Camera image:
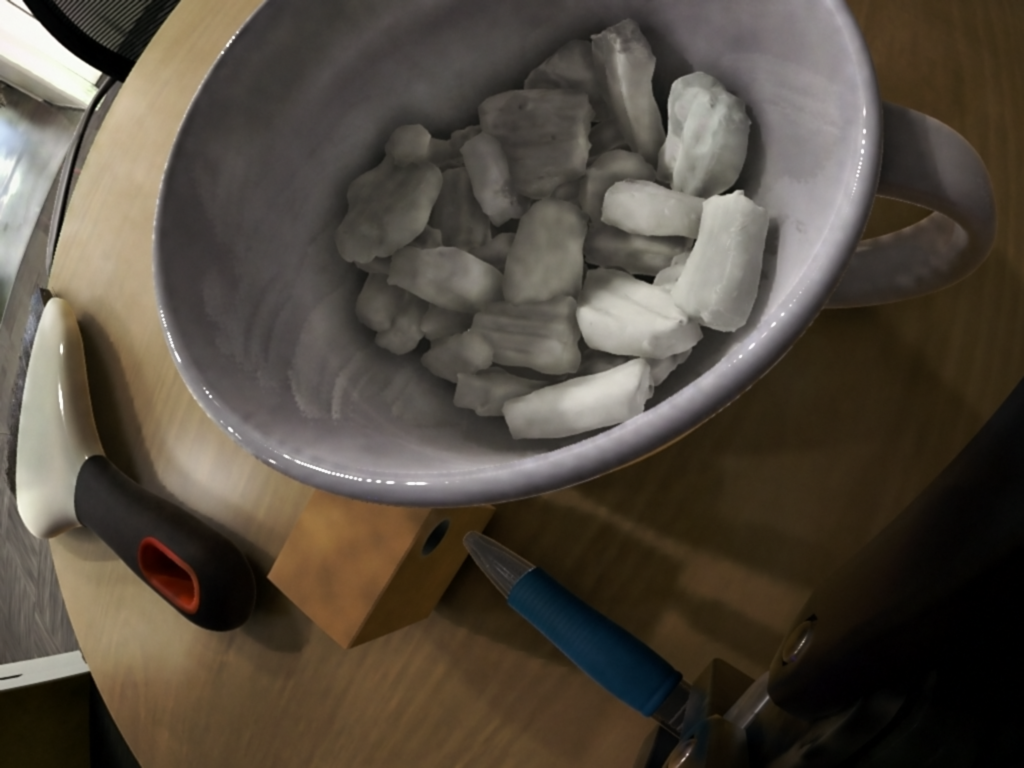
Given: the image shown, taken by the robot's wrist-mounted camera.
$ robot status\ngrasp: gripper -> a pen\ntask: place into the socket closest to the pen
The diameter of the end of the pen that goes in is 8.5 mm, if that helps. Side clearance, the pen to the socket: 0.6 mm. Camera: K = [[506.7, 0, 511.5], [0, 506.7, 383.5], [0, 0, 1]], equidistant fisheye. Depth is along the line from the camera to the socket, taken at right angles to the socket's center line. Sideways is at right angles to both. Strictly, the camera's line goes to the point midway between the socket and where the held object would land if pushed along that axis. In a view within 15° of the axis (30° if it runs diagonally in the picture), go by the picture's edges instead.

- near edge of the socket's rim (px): [430, 534]
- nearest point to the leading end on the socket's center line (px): [455, 551]
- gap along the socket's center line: 5.5 mm
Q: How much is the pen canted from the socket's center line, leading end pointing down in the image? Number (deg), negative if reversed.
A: -8
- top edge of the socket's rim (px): [448, 519]
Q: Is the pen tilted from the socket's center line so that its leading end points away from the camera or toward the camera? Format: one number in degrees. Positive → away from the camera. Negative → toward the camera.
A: 13
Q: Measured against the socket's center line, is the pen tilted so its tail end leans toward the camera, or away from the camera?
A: toward
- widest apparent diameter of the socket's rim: 44 px
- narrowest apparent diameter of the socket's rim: 13 px
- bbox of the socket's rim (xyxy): [421, 519, 449, 555]
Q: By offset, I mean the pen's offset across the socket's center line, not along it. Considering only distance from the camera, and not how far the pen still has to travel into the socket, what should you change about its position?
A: Move it closer to the camera
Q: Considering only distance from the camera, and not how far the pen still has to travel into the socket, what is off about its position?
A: It is too far from the camera
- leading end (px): [468, 536]
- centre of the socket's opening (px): [435, 537]
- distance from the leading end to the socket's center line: 4.7 mm
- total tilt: 15 degrees
